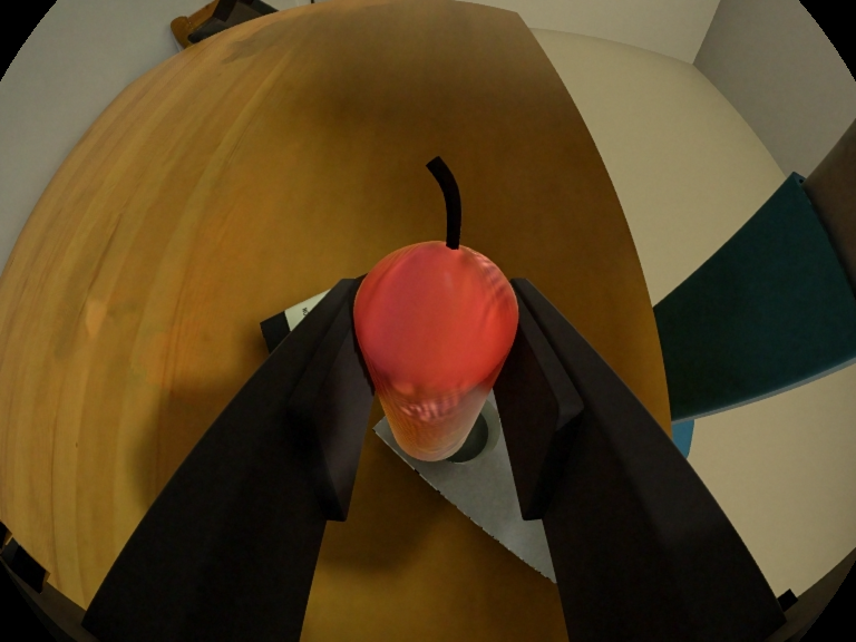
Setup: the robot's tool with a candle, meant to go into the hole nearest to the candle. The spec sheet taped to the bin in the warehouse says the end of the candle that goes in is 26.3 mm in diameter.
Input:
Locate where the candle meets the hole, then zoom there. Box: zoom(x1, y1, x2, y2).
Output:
zoom(290, 260, 580, 550)
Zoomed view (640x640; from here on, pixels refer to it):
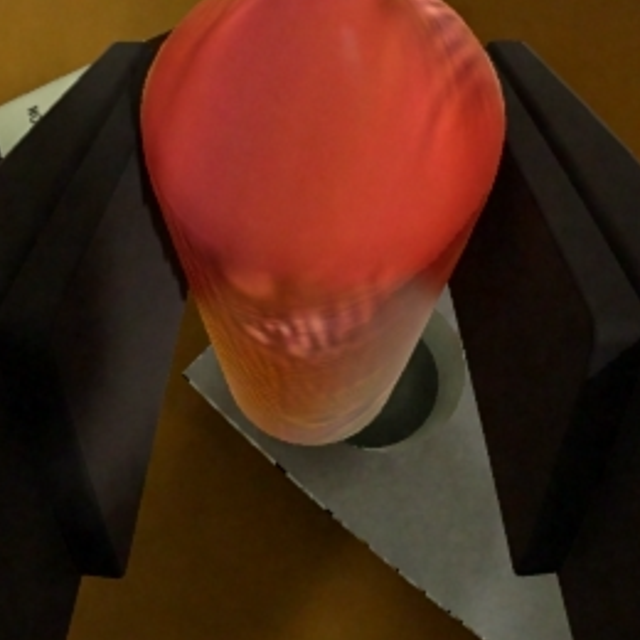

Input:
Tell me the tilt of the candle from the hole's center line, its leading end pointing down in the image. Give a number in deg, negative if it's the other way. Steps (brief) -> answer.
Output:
Leading end at (310, 363)
50 mm back along its center line: (313, 224)
If it were straight, that would be at (308, 313)
The difference has a component of 90.8 px up in the image
At about 10.61 px/mm, that's 90.8 / 10.61 = 8.6 mm
Its tail end leans asin(8.6 / 50) = 10° that way, so its leading end points down in the image
=> 10

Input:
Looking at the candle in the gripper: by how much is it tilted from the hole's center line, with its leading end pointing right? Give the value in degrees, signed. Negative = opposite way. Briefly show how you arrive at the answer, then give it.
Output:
Leading end at (310, 363)
50 mm back along its center line: (313, 224)
If it were straight, that would be at (308, 313)
The difference has a component of 5.0 px right
At about 10.93 px/mm, that's 5.0 / 10.93 = 0.5 mm
Its tail end leans asin(0.5 / 50) = 1° that way, so its leading end points left
=> -1
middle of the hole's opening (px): (384, 370)
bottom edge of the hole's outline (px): (385, 452)
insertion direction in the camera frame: [0.01, 0.39, 0.92]
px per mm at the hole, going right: 6.1

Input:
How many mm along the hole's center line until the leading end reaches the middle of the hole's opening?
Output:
Unclear from nearly end-on: about 1 to 14 mm. A side view would settle it.
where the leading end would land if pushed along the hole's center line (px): (311, 367)
